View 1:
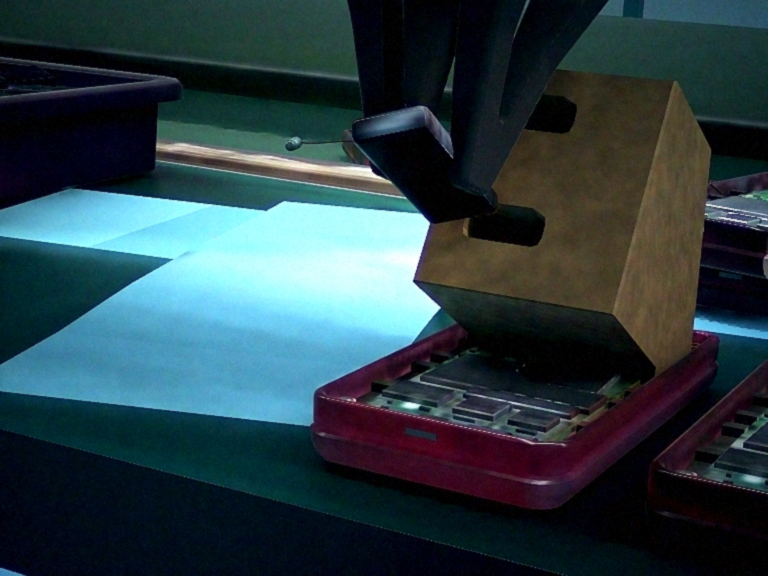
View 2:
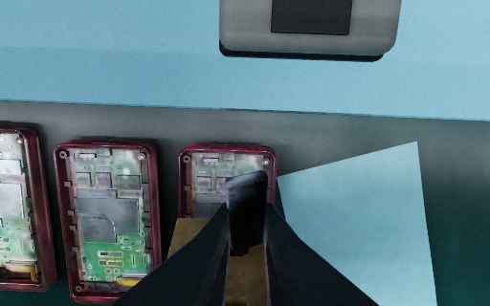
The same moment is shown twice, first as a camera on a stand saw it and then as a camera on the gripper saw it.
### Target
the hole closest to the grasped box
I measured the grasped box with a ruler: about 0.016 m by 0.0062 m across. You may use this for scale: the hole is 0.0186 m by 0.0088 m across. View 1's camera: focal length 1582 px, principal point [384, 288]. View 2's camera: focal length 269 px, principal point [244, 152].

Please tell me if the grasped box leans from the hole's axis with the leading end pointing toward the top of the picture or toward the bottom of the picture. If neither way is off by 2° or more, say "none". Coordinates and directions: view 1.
none

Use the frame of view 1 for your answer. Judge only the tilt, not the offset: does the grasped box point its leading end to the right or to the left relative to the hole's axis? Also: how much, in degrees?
Left, 1°

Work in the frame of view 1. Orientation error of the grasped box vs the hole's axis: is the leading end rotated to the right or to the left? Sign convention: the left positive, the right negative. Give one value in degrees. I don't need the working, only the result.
+1

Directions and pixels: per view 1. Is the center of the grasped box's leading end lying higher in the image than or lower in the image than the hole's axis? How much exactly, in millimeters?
Higher, 2.8 mm

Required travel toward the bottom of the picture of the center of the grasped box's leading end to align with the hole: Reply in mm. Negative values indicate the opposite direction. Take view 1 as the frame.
+2.8

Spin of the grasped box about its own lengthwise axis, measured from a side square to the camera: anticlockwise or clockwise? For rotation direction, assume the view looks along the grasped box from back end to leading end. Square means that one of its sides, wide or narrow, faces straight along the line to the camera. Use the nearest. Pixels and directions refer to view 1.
Clockwise

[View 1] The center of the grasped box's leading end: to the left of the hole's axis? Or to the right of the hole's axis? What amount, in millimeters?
Left, 7.5 mm

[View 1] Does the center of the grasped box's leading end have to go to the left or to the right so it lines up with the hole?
Right

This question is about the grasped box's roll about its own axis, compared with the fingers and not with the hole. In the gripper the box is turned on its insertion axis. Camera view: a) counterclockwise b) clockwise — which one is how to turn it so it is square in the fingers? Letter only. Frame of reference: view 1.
b

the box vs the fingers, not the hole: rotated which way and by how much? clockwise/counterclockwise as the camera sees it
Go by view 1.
counterclockwise, 19°

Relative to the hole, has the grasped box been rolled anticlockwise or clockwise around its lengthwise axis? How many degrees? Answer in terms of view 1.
Anticlockwise, 19°

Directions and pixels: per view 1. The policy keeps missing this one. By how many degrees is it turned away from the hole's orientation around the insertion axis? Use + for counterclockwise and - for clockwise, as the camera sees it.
19°
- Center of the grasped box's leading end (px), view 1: [464, 209]
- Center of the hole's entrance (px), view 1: [504, 223]
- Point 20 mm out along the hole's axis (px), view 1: [473, 187]
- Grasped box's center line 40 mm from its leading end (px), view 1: [398, 134]
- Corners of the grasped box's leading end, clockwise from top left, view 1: [429, 204], [499, 191], [500, 214], [430, 227]
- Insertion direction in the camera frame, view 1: [0.38, 0.33, 0.86]
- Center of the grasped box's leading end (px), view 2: [246, 244]
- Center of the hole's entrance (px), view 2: [230, 247]
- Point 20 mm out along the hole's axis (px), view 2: [229, 223]
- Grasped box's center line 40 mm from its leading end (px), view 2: [246, 188]
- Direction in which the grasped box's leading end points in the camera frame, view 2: [0.01, 0.75, 0.66]
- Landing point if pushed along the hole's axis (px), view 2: [246, 248]
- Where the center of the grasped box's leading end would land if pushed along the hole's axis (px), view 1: [471, 216]
